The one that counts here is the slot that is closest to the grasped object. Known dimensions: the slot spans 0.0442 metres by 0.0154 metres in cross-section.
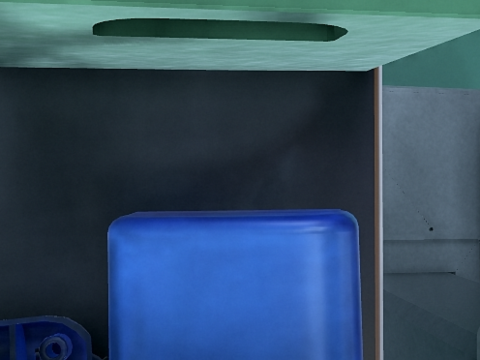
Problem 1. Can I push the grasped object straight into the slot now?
No. Turn the grasped object 22 degrees clockwise, as seen from its back end. Then guide it straight in.
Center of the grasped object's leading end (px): (228, 213)
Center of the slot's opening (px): (225, 30)
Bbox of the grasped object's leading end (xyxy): [112, 208, 354, 216]
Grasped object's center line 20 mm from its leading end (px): (231, 334)
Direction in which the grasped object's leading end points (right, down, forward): [-0.03, -1.00, 0.06]
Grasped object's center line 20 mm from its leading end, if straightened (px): (230, 334)
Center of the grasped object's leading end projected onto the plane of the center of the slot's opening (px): (225, 30)
